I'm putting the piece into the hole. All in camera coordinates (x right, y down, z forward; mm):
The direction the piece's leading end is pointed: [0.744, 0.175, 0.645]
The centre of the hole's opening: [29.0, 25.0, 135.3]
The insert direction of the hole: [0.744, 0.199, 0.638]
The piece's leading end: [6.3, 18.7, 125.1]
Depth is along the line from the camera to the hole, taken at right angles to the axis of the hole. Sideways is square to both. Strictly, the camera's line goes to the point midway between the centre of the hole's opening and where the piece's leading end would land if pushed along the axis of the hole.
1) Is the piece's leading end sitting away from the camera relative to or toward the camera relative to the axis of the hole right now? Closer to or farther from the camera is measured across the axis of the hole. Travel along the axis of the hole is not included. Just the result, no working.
away
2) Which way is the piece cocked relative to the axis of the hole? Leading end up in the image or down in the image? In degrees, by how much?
up, 1 degree
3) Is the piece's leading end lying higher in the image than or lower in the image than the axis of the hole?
higher
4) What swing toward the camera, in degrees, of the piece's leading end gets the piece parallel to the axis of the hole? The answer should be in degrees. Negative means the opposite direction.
0
